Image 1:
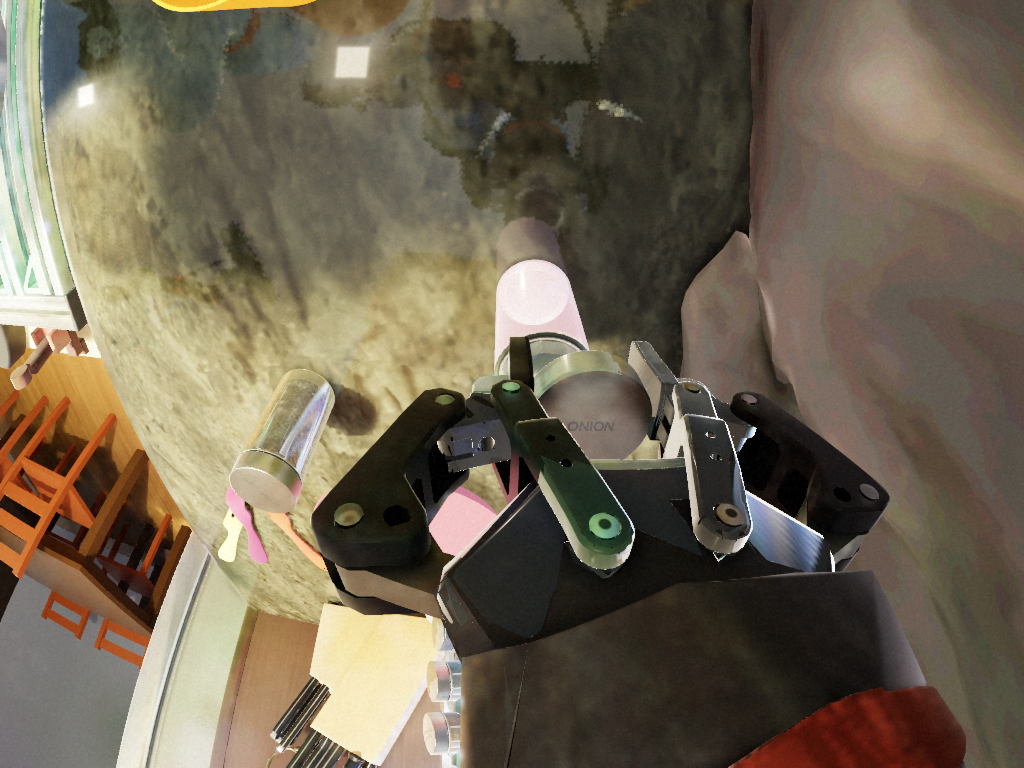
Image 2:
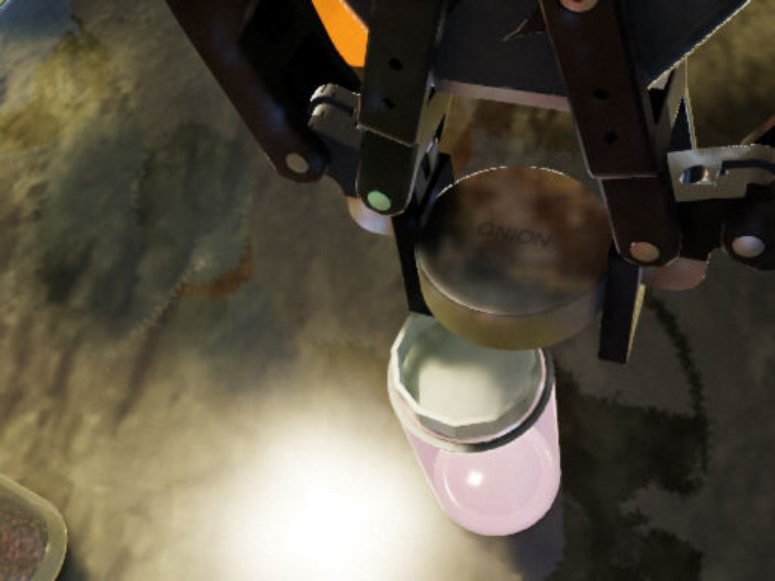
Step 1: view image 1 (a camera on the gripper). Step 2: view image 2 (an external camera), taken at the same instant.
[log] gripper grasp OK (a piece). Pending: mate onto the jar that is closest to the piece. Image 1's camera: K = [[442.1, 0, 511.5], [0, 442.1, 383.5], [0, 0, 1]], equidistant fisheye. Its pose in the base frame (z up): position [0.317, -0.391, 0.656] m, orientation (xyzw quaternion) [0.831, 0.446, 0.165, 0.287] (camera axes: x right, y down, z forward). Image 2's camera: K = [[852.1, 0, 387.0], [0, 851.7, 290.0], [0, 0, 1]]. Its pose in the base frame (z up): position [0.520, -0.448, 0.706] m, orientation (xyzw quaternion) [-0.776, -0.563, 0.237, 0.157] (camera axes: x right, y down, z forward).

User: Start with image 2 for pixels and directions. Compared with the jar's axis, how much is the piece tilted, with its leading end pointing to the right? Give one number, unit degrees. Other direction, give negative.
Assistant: -3.4

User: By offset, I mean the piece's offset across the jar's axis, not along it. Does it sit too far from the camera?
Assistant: Yes.

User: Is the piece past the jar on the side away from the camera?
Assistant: Yes

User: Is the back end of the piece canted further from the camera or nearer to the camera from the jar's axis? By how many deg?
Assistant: 5.8° further

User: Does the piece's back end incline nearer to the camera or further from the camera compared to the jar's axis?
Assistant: further

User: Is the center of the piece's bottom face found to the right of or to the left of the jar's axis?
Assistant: right

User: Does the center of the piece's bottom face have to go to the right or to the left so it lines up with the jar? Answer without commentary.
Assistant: left

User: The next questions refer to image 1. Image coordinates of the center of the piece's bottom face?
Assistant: (584, 404)

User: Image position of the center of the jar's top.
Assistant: (546, 390)

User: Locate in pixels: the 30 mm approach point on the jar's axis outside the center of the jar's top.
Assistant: (552, 443)

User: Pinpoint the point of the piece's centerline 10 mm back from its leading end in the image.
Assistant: (589, 420)

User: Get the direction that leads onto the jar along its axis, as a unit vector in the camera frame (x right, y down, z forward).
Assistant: [-0.02, -0.62, 0.78]

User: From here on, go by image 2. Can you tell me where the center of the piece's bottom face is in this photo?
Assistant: (514, 271)

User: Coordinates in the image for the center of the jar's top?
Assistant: (464, 355)

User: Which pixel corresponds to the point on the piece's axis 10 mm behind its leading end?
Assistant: (513, 243)

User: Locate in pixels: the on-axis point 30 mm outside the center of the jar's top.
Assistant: (449, 294)

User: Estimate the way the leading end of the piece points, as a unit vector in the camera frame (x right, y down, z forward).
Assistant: [0.14, 0.60, 0.78]

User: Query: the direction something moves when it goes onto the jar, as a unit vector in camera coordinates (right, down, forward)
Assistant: [0.19, 0.51, 0.84]

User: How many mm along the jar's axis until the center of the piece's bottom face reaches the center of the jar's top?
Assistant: 23 mm

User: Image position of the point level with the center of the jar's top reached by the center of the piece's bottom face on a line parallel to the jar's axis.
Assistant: (520, 320)

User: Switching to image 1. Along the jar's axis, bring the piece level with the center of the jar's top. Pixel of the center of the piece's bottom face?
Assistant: (575, 365)

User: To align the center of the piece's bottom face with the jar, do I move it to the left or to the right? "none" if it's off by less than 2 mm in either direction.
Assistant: left

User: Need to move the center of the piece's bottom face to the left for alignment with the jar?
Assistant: yes
